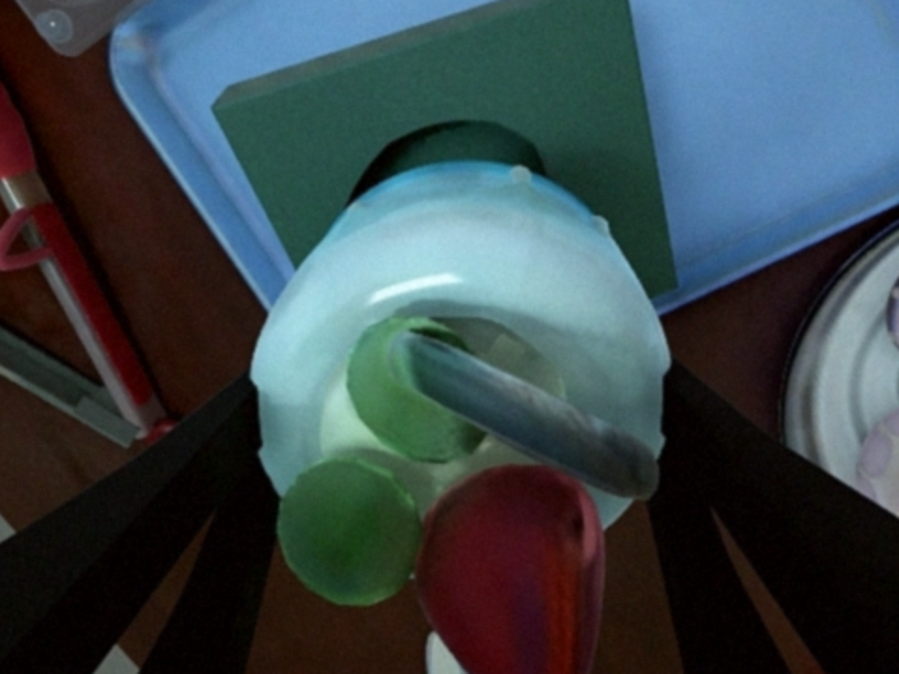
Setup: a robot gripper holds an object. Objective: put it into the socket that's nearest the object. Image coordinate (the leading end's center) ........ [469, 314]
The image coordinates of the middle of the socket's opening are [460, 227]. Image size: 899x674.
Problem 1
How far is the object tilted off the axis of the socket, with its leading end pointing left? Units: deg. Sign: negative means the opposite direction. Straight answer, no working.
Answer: -10

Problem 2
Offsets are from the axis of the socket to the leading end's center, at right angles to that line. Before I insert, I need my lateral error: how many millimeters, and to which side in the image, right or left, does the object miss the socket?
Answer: 5.2 mm, left

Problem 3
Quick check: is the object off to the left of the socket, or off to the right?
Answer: It's off to the left.

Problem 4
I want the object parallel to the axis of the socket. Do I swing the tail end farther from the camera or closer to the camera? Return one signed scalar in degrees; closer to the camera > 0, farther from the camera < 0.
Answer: -8

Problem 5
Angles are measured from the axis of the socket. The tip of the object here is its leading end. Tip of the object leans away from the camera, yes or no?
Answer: Yes

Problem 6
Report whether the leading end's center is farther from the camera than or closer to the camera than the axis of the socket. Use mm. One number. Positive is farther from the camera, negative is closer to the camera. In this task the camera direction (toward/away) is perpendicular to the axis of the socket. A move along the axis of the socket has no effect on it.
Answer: -12.2

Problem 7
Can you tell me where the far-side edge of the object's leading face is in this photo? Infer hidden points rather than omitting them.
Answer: [513, 440]

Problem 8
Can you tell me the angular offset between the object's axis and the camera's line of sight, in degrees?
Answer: 30 degrees

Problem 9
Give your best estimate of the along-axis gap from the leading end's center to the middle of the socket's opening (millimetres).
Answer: 60.3 mm

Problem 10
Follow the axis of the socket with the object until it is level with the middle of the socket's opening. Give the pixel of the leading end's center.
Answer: [431, 199]

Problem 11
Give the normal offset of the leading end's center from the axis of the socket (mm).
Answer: 13.2 mm
